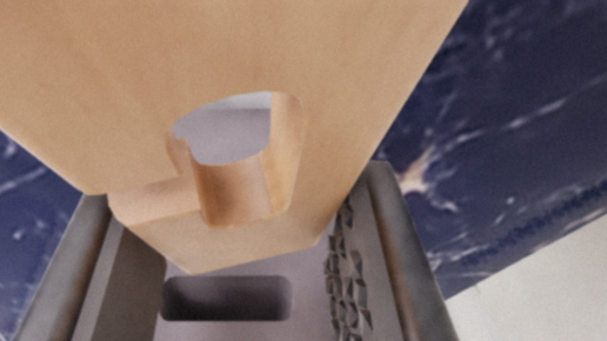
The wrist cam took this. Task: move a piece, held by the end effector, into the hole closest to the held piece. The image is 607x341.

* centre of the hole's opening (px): (226, 297)
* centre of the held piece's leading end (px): (248, 239)
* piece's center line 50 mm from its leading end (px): (229, 117)
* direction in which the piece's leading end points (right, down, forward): [0.05, 0.28, 0.96]
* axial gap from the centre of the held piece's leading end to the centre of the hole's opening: 22.0 mm
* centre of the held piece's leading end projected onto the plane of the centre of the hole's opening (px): (249, 296)

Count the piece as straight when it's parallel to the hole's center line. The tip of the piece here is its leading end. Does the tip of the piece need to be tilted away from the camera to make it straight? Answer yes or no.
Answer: no

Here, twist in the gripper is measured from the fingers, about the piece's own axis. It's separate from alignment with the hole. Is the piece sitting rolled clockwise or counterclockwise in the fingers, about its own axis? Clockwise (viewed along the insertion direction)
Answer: counterclockwise

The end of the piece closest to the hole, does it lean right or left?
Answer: It leans right.

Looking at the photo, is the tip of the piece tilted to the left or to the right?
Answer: To the right.

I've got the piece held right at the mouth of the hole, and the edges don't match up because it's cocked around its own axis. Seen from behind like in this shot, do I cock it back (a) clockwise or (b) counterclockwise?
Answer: a

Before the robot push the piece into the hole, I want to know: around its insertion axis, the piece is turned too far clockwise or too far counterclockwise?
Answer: Too far counterclockwise

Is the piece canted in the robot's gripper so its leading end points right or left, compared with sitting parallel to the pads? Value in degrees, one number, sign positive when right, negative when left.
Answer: 0
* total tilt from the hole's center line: 26°
